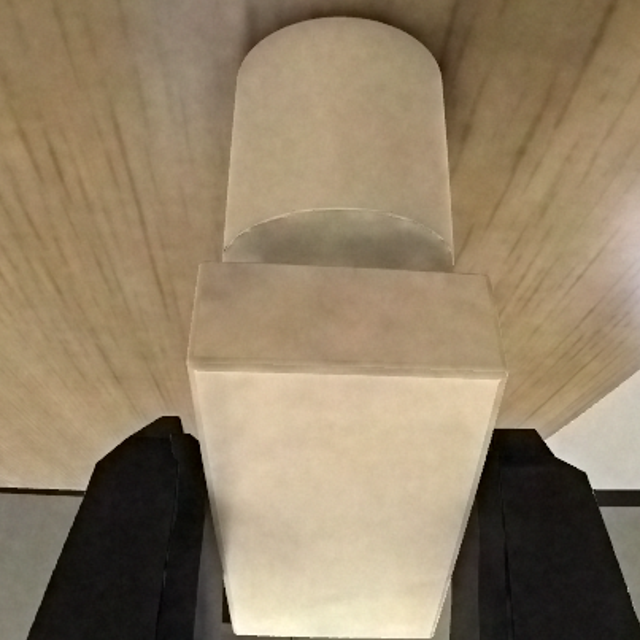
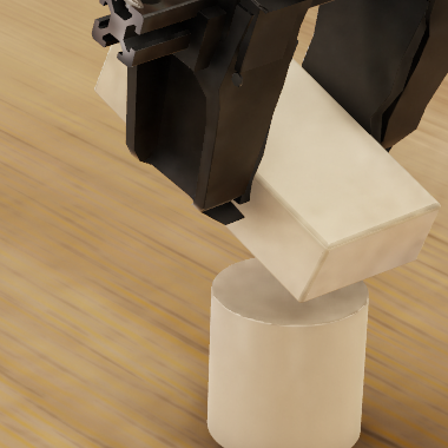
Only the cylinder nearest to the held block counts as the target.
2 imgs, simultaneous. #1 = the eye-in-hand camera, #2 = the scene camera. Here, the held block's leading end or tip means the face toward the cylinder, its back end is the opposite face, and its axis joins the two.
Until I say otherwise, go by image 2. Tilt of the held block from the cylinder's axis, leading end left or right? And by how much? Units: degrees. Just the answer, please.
17° left
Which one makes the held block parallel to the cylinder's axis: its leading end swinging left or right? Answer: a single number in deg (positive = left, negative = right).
-17
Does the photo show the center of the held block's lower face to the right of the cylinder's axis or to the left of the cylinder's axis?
left
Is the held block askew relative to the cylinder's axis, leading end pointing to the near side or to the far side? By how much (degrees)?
16° to the far side
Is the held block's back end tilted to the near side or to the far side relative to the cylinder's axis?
near side
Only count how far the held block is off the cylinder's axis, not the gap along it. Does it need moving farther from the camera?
No.
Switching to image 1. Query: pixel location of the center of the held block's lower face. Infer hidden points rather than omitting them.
(340, 443)
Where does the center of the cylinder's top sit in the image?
(337, 269)
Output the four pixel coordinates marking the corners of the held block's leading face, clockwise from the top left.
(198, 261), (493, 267), (428, 559), (241, 555)
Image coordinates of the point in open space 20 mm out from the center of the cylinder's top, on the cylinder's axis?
(337, 422)
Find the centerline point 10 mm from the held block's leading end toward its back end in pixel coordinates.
(339, 508)
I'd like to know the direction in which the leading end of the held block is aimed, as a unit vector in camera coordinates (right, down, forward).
[0.03, -0.79, 0.62]
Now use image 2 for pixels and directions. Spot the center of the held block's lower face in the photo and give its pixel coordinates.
(253, 174)
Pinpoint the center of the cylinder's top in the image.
(290, 288)
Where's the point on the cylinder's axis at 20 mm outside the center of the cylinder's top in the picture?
(294, 191)
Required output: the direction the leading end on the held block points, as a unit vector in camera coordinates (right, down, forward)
[-0.26, 0.67, 0.69]
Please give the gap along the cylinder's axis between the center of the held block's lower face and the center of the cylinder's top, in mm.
20.1
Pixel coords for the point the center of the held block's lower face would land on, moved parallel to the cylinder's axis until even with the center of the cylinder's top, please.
(250, 271)
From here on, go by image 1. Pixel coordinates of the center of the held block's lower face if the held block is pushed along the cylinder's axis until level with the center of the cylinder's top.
(340, 301)
